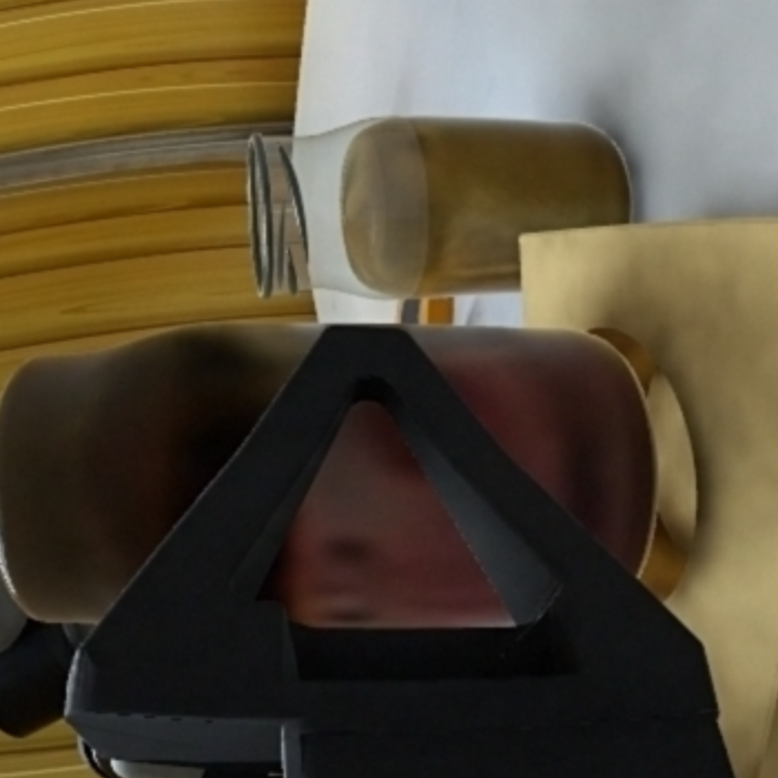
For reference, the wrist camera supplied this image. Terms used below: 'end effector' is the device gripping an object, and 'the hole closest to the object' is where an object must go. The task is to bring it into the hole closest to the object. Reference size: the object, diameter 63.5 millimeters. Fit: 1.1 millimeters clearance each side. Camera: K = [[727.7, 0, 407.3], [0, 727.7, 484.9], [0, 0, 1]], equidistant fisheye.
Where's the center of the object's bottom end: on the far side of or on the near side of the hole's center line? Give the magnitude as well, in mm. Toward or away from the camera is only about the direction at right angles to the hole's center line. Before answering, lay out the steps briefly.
Leading end at [598, 476], hole at [608, 472]
Gap along the axis ≈ 5.5 mm
Pushed straight in, it lands at [619, 473]
Its miss has a component of 10.8 px to the near side
Scale that way ≈ 2.24 px/mm
Offset = 10.8 / 2.24 = 4.8 mm
Answer: near side, 4.8 mm

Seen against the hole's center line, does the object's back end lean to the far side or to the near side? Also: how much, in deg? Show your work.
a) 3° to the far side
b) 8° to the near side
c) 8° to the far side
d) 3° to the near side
If it were straight, the object would be seen about 61° from end-on
It's seen about 64° from end-on
Its back end leans 64 - 61 = 3° to the far side, so its leading end points to the near side
Answer: a

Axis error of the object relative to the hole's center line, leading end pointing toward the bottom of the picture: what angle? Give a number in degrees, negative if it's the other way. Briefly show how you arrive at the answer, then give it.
Leading end at [598, 476]
50 mm back along its center line: [370, 481]
If it were straight, that would be at [375, 509]
The difference has a component of 29.4 px toward the top of the picture
At about 5.04 px/mm, that's 29.4 / 5.04 = 5.8 mm
Its back end leans asin(5.8 / 50) = 7° that way, so its leading end points toward the bottom of the picture
Answer: 7
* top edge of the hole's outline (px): [584, 331]
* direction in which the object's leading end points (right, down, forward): [0.98, -0.02, 0.19]
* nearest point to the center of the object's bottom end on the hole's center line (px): [587, 475]
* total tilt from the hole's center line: 7°
